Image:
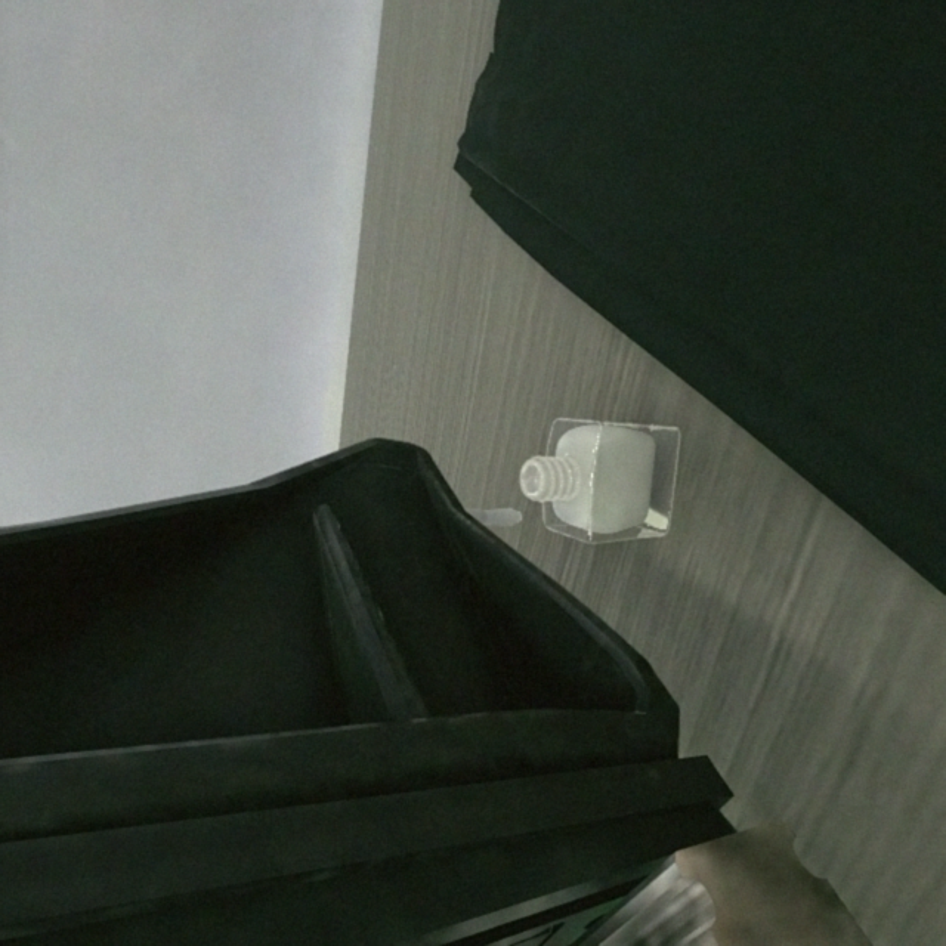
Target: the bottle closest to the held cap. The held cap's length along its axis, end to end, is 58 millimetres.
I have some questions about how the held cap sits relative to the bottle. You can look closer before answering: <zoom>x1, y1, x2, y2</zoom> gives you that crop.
<zoom>420, 440, 590, 610</zoom>
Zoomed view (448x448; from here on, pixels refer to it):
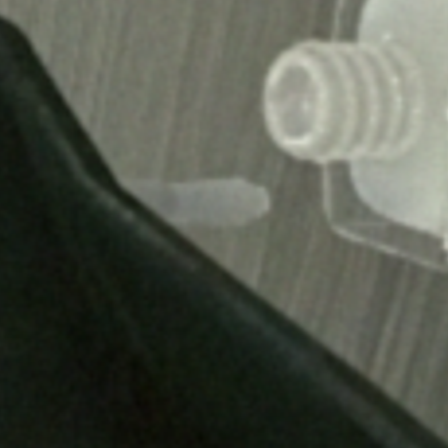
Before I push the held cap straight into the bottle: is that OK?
Not yet. Swing the held cap's tail end 4° to the far side, pivoting on its leading end. Shift the held cap 9 mm toward the top of the picture and 2 mm to the near side. Then push it straight in.
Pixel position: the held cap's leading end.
[262, 200]
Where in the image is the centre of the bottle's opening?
[292, 101]
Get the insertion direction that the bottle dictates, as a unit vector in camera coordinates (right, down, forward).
[0.87, 0.00, 0.50]
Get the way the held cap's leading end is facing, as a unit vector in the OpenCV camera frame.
[0.82, 0.03, 0.57]
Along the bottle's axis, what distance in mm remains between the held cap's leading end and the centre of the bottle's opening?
3 mm
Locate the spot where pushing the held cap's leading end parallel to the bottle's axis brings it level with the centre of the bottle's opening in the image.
[286, 199]
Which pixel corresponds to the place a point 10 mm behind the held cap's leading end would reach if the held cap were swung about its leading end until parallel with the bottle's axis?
[173, 205]
